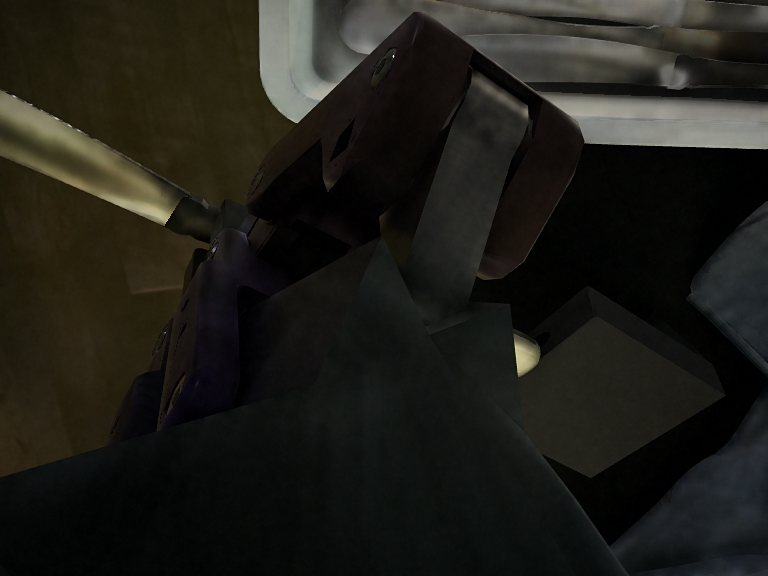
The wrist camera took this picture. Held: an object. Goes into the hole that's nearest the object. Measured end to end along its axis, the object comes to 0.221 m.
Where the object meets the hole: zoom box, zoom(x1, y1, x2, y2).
zoom(450, 300, 590, 440)
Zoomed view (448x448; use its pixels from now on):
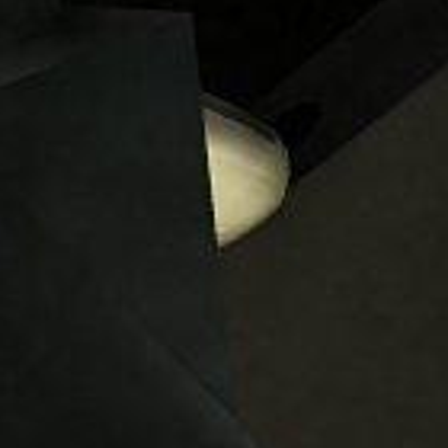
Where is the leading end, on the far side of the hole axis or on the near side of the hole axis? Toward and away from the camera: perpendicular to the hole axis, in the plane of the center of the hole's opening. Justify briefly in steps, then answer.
Leading end at (258, 216), hole at (244, 167)
Gap along the axis ≈ 2.8 mm
Pushed straight in, it lands at (279, 228)
Its miss has a component of 60.6 px to the near side
Scale that way ≈ 5.83 px/mm
Offset = 60.6 / 5.83 = 10.4 mm
So: Near side
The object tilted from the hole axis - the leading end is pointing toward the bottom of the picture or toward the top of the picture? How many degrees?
Up, 3°
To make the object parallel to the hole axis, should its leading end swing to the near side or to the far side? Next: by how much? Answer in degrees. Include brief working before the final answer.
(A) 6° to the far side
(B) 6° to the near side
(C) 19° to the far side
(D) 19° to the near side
Leading end at (258, 216)
10 mm back along its center line: (184, 183)
If it were straight, that would be at (182, 174)
The difference has a component of 5.7 px to the near side
At about 5.77 px/mm, that's 5.7 / 5.77 = 1.0 mm
Its rear end leans asin(1.0 / 10) = 6° that way, so its leading end points to the far side
So: B
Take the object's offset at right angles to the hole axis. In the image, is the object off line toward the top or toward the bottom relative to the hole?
Toward the bottom
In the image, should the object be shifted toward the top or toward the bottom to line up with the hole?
Toward the top
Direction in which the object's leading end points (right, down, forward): [0.81, 0.37, 0.46]
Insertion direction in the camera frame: [0.81, 0.45, 0.37]
